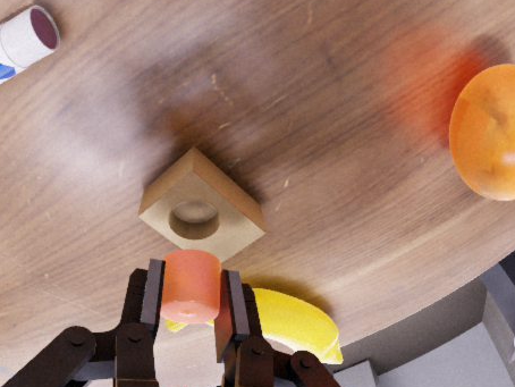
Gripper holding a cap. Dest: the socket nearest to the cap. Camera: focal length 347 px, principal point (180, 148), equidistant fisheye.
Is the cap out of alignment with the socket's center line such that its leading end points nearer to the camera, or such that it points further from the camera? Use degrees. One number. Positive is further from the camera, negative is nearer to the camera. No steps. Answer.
-12.2
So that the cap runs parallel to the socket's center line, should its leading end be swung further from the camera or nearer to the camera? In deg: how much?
Further, 12.2 degrees
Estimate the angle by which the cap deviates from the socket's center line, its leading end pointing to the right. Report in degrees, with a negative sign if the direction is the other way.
1.3
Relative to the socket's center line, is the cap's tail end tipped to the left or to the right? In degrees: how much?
Left, 1.3 degrees
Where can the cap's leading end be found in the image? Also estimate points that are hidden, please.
(191, 264)
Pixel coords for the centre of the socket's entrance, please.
(194, 220)
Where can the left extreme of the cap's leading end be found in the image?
(162, 262)
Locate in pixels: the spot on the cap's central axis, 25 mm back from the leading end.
(187, 313)
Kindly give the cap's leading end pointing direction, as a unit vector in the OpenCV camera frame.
[0.08, -0.64, 0.76]
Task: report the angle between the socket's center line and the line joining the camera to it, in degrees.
39.6 degrees
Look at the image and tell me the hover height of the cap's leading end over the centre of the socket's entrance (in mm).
32 mm
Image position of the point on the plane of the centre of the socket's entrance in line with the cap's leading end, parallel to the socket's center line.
(193, 220)
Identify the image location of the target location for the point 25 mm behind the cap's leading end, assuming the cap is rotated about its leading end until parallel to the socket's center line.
(189, 307)
